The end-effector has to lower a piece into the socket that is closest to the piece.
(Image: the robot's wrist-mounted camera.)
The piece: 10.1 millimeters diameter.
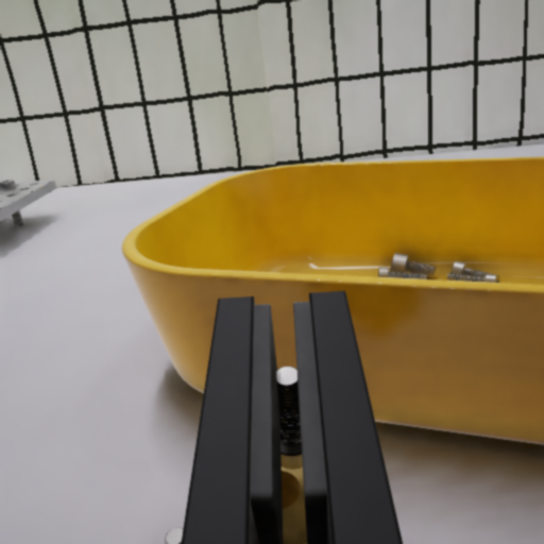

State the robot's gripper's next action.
Swing the piece's rear end 15 degrees away from the camera, pivoting on its lower end. Shift the piece 5 mm left and 1 mm toward the camera. Then guide it straight in.
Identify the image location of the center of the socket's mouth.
(275, 489)
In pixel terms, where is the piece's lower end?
(293, 450)
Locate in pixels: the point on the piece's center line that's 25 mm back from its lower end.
(287, 378)
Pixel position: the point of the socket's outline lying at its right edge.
(300, 486)
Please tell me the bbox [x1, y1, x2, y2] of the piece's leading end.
[271, 431, 314, 470]
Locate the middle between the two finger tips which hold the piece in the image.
(285, 348)
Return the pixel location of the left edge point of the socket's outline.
(249, 492)
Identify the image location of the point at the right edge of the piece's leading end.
(314, 447)
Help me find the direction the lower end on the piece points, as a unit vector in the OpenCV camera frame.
[0.07, 0.79, 0.61]
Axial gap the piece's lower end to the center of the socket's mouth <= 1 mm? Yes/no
no
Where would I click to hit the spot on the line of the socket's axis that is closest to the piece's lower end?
(271, 457)
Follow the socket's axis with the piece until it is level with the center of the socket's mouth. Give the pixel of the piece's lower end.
(296, 482)
